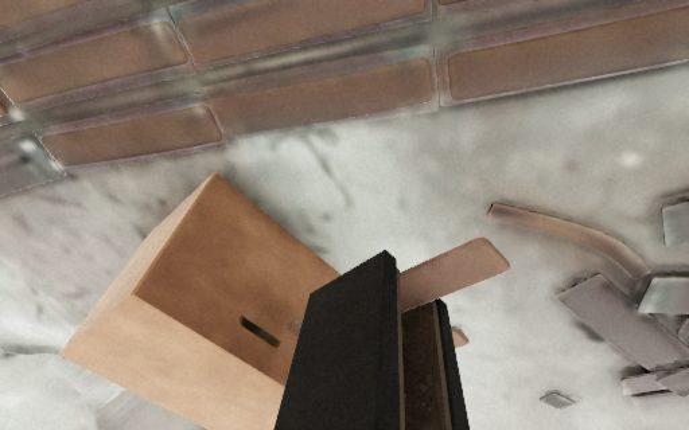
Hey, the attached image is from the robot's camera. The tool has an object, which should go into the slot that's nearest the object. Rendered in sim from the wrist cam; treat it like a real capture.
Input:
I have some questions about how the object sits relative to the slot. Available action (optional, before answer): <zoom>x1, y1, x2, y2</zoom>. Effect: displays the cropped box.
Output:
<zoom>210, 270, 350, 410</zoom>
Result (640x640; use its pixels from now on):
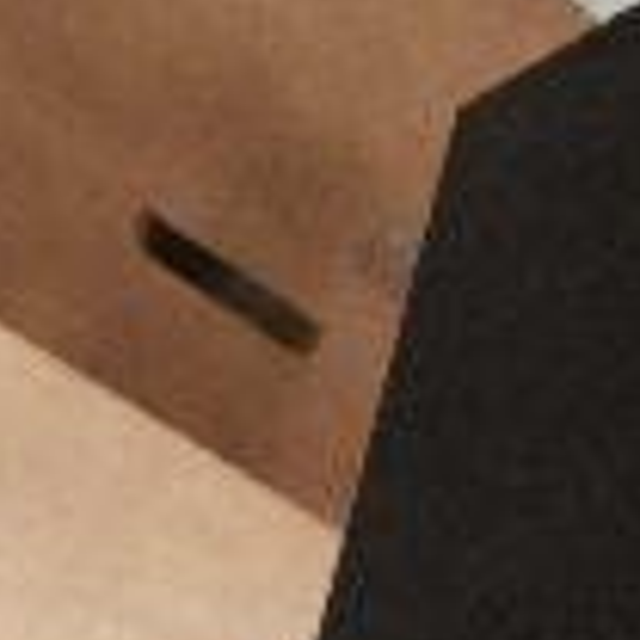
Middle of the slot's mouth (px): (229, 286)
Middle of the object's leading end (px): (402, 307)
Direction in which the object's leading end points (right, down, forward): [-0.72, 0.44, 0.54]
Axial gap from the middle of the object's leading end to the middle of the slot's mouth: 6 mm
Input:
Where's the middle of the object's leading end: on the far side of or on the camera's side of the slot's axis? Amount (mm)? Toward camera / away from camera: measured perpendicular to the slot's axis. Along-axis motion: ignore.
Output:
Far side, 7 mm
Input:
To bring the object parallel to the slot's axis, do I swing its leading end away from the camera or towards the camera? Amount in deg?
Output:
Towards, 2 deg
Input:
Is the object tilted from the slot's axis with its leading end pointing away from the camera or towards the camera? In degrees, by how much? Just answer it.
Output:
Away, 2 deg
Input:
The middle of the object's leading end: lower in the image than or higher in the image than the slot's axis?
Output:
Lower
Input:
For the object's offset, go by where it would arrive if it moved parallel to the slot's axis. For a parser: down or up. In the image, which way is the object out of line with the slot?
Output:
down
